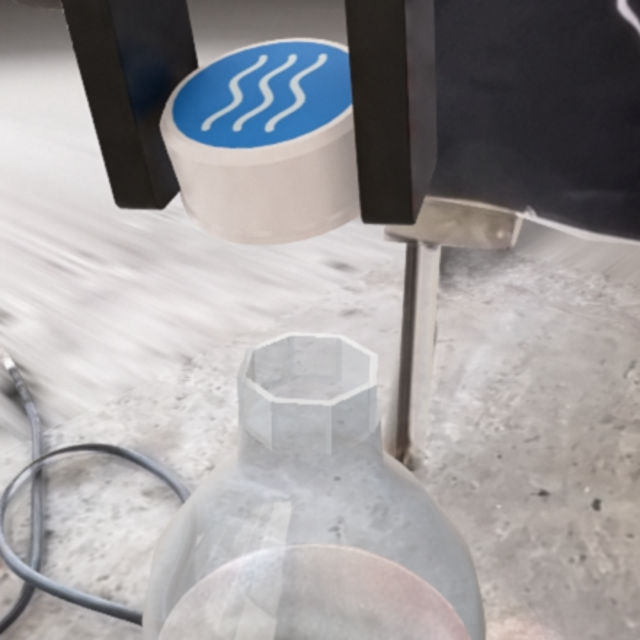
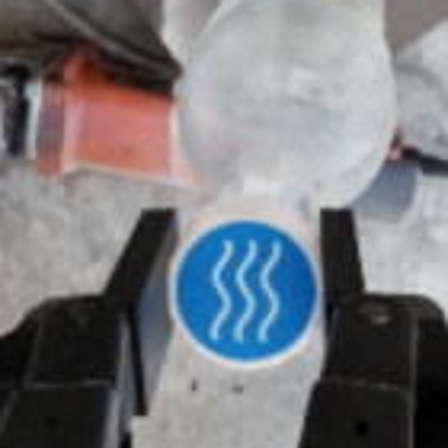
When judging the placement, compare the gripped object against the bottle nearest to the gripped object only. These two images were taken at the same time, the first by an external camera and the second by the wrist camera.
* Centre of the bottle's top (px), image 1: [308, 365]
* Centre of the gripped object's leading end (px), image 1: [286, 173]
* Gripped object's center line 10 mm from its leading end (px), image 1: [272, 116]
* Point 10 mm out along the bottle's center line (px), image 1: [308, 316]
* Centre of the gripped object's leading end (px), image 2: [249, 270]
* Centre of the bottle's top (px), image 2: [267, 209]
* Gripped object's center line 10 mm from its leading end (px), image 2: [246, 284]
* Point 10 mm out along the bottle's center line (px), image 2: [263, 231]
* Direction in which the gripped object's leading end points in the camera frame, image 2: [0.04, -0.01, 1.00]
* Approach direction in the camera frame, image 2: [0.10, -0.36, 0.93]
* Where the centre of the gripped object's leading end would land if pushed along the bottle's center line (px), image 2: [269, 177]
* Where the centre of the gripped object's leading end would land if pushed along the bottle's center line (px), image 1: [289, 391]

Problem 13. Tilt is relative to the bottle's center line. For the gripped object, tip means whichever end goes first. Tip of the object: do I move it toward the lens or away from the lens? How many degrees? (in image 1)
Toward the lens, 18°

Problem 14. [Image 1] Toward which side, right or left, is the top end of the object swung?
left

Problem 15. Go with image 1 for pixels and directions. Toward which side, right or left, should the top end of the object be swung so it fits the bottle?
right

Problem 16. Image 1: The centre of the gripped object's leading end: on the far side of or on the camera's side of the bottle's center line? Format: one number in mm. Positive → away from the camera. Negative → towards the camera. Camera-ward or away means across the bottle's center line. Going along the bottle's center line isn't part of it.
-8.5

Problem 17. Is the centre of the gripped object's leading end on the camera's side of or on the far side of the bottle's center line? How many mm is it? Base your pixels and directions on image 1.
Camera's side, 8.5 mm

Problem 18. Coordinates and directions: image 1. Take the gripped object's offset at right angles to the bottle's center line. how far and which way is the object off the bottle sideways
3.3 mm left

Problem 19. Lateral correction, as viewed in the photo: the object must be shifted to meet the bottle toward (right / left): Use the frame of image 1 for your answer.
Right

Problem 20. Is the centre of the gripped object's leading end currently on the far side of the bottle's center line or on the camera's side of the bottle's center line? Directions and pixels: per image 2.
Camera's side
